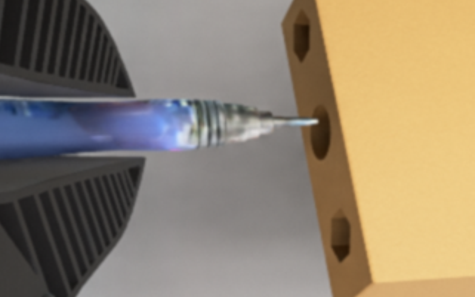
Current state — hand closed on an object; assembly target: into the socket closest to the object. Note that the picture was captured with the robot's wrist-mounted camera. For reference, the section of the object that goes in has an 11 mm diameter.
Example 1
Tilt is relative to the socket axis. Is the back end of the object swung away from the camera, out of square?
Yes
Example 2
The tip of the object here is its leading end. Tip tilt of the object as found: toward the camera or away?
As found, the tip is tilted 5° toward the camera.
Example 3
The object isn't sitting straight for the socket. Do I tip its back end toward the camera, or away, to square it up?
Toward
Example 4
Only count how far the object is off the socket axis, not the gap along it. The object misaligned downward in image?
No
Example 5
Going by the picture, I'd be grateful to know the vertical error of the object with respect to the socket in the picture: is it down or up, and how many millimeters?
Up, 2.7 mm
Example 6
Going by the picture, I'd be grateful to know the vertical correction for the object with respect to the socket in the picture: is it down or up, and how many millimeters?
Down, 2.7 mm
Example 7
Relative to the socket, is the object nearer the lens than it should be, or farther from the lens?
Nearer
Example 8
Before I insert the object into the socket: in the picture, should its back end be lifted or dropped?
Lifted
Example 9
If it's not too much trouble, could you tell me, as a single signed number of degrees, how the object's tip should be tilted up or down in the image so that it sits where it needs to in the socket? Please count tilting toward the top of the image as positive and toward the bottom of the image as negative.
-3°
